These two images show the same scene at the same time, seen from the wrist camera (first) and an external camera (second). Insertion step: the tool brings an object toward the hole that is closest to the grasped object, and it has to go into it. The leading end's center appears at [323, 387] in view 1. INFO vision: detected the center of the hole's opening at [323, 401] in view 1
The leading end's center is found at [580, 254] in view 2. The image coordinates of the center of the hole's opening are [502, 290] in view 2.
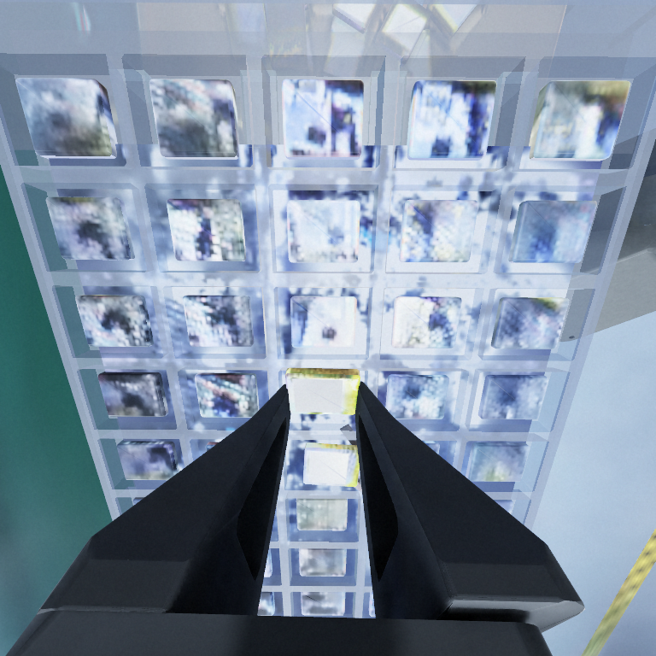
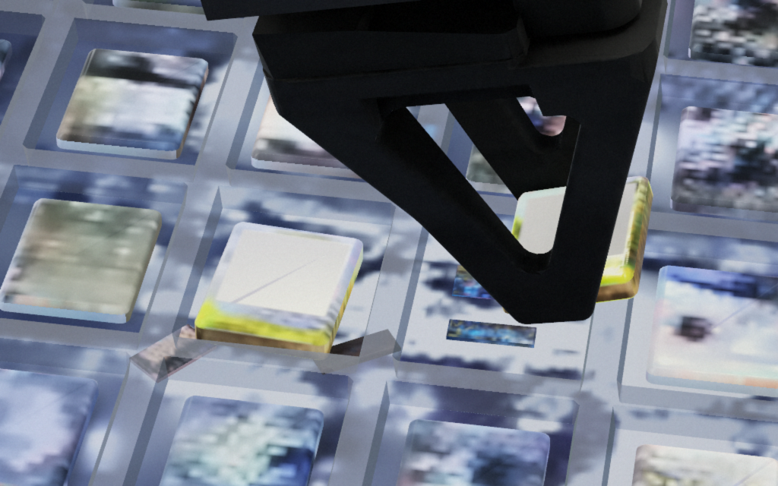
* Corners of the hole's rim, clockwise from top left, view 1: [277, 370], [368, 370], [365, 431], [281, 430]
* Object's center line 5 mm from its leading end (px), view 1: [322, 396]
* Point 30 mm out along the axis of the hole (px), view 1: [321, 443]
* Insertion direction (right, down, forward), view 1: [0.00, -0.26, 0.97]
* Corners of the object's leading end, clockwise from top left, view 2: [525, 211], [655, 193], [638, 300], [503, 318]
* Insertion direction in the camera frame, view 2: [0.00, 0.77, 0.64]
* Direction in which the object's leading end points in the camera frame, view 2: [0.30, 0.77, 0.57]
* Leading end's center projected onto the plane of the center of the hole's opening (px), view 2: [577, 299]
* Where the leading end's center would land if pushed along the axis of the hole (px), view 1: [323, 376]
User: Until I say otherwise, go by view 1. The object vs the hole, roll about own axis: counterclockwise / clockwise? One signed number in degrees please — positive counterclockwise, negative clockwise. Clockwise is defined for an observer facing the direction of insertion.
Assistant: 0
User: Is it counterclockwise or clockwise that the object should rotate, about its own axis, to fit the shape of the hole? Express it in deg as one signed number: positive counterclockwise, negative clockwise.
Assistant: 0
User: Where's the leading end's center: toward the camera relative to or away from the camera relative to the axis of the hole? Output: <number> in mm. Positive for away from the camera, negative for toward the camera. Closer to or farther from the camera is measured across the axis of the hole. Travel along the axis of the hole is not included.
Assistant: -15
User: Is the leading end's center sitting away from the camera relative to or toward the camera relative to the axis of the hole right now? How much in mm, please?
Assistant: Toward, 15 mm
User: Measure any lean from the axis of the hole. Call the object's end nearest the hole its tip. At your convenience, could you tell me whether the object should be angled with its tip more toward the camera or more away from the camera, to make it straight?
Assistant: Away
